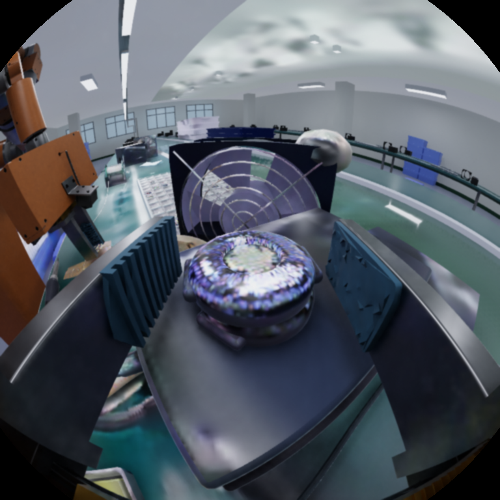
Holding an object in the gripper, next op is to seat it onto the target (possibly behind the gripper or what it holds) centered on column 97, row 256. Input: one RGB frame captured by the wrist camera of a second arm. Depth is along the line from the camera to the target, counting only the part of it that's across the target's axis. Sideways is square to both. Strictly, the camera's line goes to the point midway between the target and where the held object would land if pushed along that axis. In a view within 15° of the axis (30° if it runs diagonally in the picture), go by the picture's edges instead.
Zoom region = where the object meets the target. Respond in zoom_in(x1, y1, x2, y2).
zoom_in(50, 220, 150, 320)
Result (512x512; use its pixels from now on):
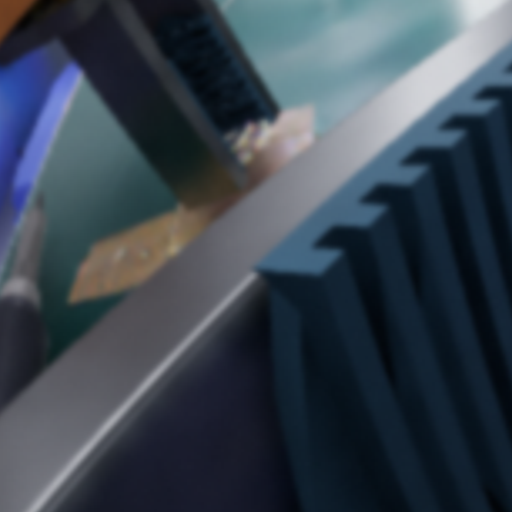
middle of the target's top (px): [243, 188]
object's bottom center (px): [232, 156]
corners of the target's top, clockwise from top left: [183, 173], [315, 128], [312, 205], [166, 254]
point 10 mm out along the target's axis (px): [231, 160]
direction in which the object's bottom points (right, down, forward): [0.28, 0.70, 0.66]

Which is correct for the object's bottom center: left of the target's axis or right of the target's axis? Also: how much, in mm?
right, 1 mm

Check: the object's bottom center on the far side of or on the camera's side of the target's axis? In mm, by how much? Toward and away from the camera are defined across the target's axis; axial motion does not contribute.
Can't tell exactly from this view: probably between 6 mm to the camera's side and 4 mm to the far side. I'd look again from closer, or from another side.
